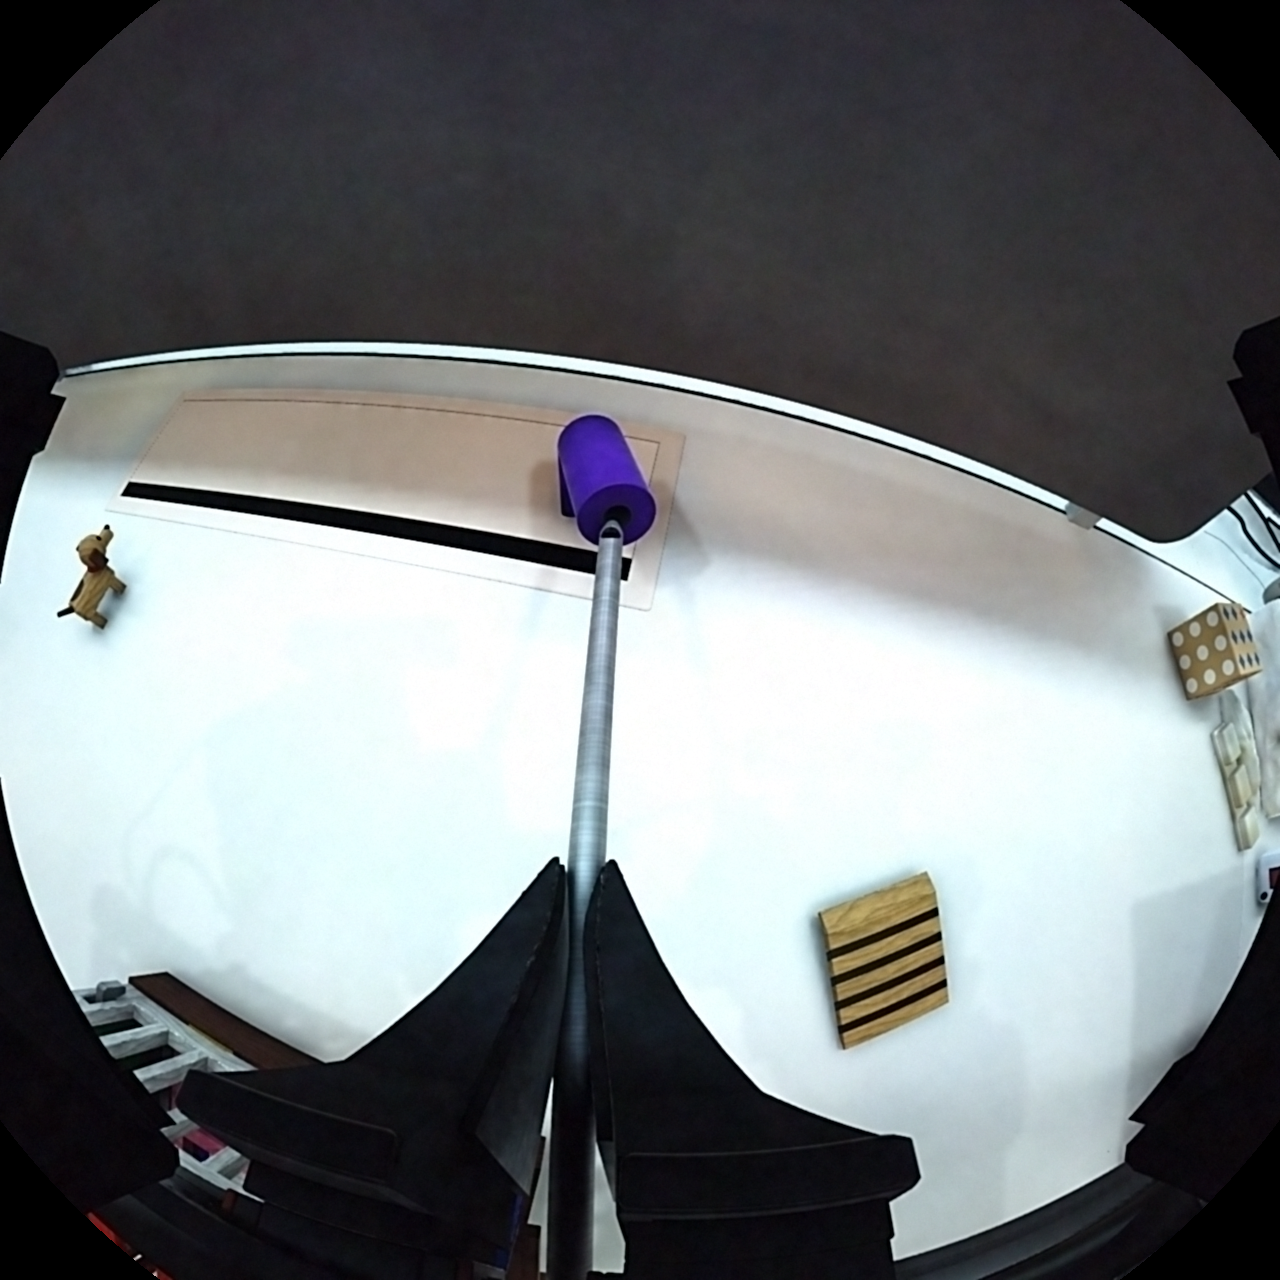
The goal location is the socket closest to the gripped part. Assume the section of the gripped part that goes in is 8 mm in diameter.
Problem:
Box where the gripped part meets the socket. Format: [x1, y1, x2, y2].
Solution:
[550, 480, 650, 580]
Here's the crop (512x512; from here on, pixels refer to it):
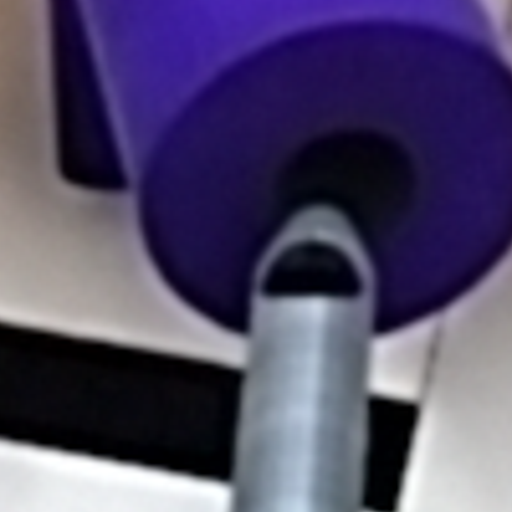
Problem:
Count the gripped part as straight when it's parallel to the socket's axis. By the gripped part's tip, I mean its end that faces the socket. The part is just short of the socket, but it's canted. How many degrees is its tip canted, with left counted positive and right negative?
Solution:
-13°
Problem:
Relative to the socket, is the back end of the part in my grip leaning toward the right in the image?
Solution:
No
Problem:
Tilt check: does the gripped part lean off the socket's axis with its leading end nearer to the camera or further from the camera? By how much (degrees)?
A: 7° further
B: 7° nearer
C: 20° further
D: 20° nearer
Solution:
A
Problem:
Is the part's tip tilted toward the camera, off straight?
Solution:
No.
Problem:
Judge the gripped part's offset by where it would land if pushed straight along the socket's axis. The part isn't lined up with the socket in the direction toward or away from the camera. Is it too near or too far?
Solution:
Too near
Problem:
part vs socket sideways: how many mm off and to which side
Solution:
2.6 mm, left
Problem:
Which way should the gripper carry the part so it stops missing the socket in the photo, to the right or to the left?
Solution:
It should carry it to the right.
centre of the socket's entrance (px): (345, 189)
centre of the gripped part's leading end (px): (320, 230)
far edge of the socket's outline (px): (364, 243)
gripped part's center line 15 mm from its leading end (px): (308, 363)
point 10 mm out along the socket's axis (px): (376, 275)
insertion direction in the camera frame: [-0.24, -0.74, 0.62]
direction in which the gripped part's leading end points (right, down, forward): [0.01, -0.72, 0.69]
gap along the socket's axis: 7.7 mm
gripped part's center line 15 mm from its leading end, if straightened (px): (368, 370)
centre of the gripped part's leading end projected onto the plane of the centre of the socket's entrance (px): (297, 165)
